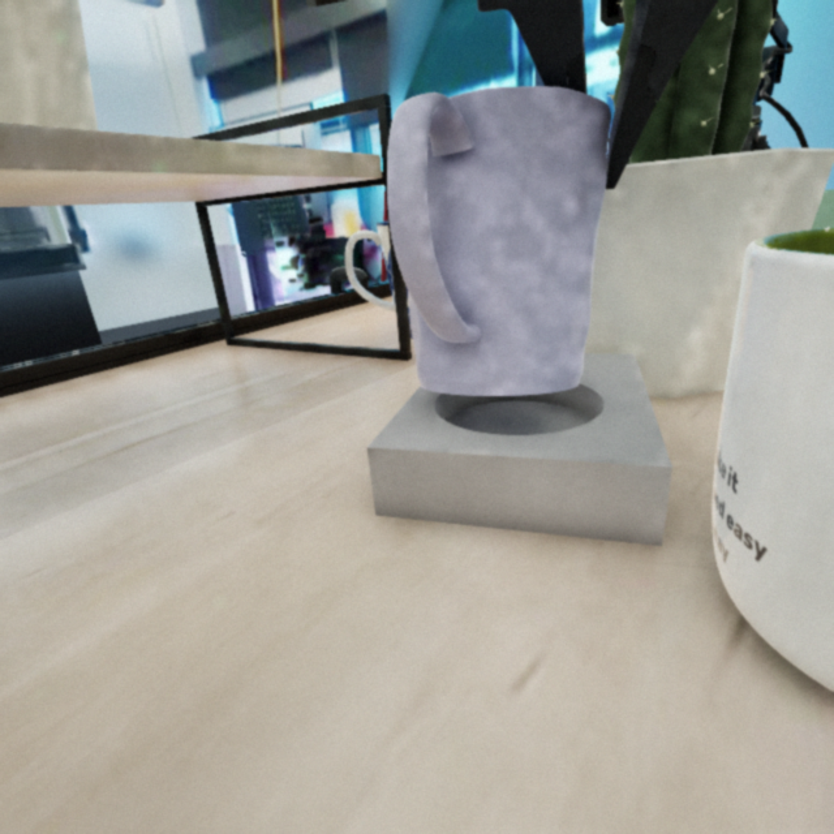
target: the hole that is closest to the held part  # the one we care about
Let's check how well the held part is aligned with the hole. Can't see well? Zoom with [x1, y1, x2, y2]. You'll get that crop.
[290, 80, 740, 530]
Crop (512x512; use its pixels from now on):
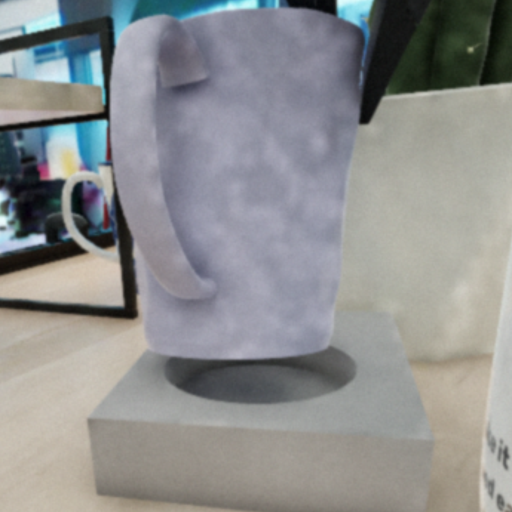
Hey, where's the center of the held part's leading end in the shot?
(236, 345)
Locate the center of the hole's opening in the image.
(257, 364)
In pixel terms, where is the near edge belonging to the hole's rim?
(259, 404)
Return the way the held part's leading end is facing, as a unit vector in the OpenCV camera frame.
[0.03, 0.98, 0.20]
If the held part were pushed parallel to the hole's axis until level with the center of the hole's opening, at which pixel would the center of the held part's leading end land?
(236, 363)
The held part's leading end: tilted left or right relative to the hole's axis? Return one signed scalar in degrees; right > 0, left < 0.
-1
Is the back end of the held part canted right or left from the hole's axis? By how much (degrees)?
1 deg right
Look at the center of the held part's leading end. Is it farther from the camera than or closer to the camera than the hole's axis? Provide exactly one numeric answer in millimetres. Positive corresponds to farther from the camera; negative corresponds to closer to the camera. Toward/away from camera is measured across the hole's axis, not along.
2
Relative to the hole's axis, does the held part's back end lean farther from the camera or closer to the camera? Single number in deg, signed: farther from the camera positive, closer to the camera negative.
11
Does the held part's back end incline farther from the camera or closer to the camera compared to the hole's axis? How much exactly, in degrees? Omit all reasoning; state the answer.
11 deg farther
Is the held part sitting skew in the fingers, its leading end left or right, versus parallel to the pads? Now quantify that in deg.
1 deg right
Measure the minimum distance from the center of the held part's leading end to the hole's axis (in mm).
8
